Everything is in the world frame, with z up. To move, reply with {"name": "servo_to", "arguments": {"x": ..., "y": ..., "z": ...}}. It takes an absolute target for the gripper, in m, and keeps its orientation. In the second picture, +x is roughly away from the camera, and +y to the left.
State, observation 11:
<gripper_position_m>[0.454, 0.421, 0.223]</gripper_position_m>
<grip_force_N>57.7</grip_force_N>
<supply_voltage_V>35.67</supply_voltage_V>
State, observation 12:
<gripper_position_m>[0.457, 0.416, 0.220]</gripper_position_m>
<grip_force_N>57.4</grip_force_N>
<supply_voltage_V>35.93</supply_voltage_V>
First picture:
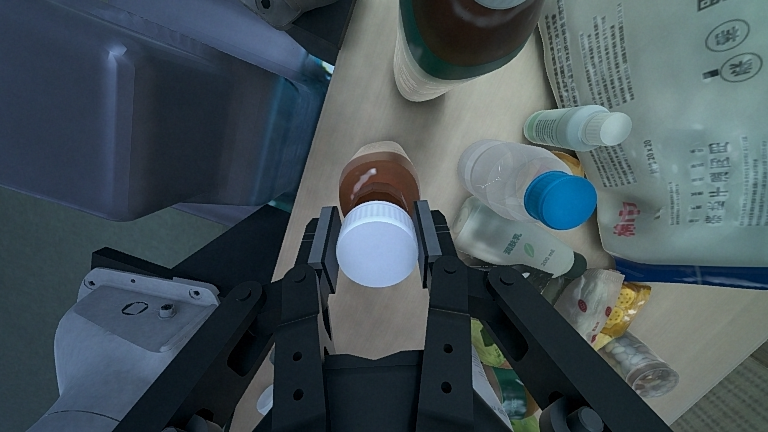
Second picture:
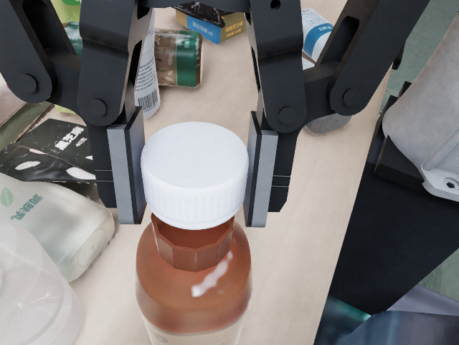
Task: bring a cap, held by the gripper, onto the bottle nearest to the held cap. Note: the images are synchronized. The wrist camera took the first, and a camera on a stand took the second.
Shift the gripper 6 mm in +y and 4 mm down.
{"name": "servo_to", "arguments": {"x": 0.457, "y": 0.422, "z": 0.216}}
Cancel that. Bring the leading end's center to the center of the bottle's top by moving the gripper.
{"name": "servo_to", "arguments": {"x": 0.451, "y": 0.416, "z": 0.214}}
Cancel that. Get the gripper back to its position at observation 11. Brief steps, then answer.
Now at [0.457, 0.416, 0.220]
Move by [-0.003, 0.005, 0.003]
x: 0.457 - 0.003 = 0.454
y: 0.416 + 0.005 = 0.421
z: 0.220 + 0.003 = 0.223
So: {"name": "servo_to", "arguments": {"x": 0.454, "y": 0.421, "z": 0.223}}
